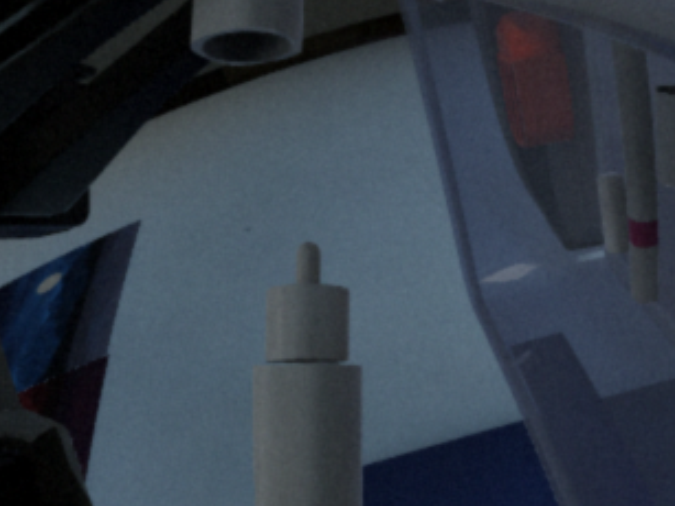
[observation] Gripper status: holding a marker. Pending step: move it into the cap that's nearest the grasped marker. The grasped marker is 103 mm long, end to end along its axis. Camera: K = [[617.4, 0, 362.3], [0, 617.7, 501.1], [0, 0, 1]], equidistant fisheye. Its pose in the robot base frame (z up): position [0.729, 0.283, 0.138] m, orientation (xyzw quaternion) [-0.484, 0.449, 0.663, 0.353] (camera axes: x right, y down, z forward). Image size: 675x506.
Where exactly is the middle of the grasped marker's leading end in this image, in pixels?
(308, 242)
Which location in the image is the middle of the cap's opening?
(246, 47)
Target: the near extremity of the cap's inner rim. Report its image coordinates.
(244, 30)
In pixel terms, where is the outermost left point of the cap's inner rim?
(201, 49)
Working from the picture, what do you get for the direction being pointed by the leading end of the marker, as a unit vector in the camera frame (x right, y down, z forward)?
[0.00, -0.98, -0.18]
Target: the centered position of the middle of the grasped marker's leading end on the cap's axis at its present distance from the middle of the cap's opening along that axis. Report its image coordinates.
(243, 242)
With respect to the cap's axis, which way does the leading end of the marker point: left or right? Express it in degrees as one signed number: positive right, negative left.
1
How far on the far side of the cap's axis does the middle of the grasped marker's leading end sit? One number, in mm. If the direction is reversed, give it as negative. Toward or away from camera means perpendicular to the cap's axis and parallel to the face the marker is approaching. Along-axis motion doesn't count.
2
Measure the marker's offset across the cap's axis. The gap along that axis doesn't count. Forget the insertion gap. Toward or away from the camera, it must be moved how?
Toward the camera
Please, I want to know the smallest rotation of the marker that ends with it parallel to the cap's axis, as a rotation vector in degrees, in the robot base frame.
[-3, 1, -9]
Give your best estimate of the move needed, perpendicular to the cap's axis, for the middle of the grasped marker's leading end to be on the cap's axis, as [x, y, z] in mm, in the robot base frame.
[2.2, -2.9, 7.3]
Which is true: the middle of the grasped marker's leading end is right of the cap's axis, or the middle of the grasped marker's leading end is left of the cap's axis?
right
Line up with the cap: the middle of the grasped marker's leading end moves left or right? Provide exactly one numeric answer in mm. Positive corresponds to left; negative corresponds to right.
8
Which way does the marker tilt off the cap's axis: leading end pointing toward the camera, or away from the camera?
away
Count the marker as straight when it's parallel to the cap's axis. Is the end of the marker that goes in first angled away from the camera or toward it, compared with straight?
away
